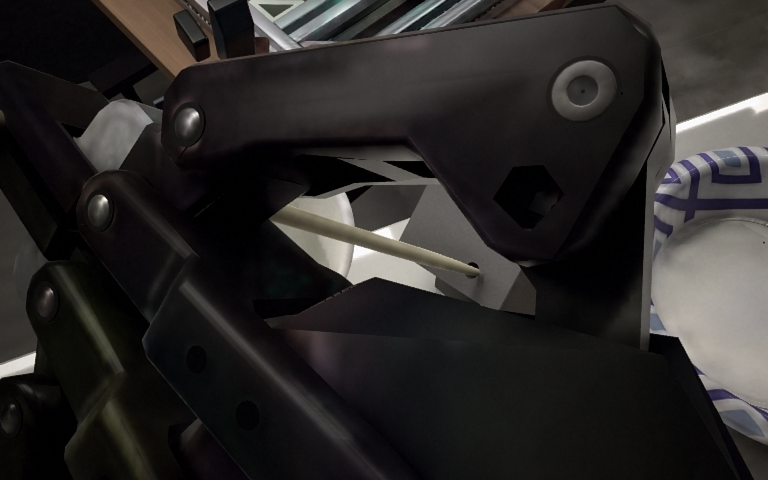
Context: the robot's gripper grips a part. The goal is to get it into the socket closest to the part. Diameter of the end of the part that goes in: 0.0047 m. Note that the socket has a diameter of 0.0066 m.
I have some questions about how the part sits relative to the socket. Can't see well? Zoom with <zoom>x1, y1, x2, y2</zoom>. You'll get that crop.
<zoom>440, 230, 540, 330</zoom>
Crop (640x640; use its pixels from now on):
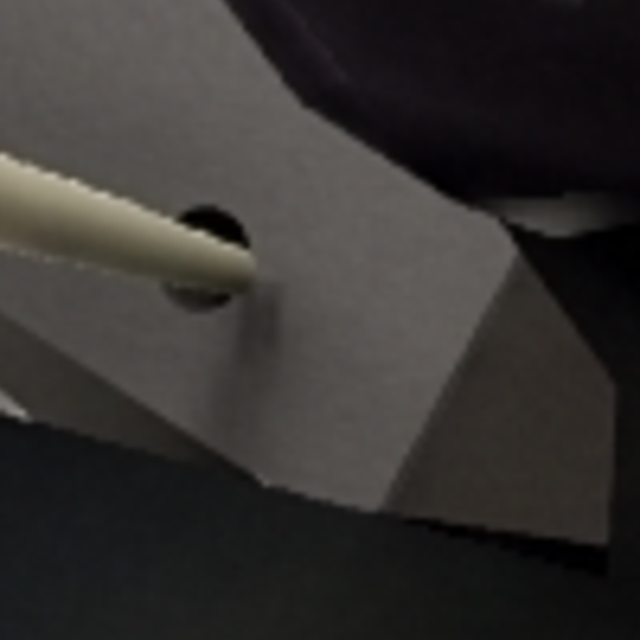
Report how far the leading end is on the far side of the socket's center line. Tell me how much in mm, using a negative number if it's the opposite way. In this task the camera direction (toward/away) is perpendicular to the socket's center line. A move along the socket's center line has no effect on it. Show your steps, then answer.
Leading end at (240, 273), socket at (202, 259)
Gap along the axis ≈ 2.1 mm
Pushed straight in, it lands at (256, 278)
Its miss has a component of 57.9 px nearer to the camera
Scale that way ≈ 14.5 px/mm
Offset = 57.9 / 14.5 = 4.0 mm
Final answer: -4.0
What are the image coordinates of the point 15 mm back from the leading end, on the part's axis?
(113, 234)
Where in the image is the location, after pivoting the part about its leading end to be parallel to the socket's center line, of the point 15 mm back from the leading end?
(115, 236)
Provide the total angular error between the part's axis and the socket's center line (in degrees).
1
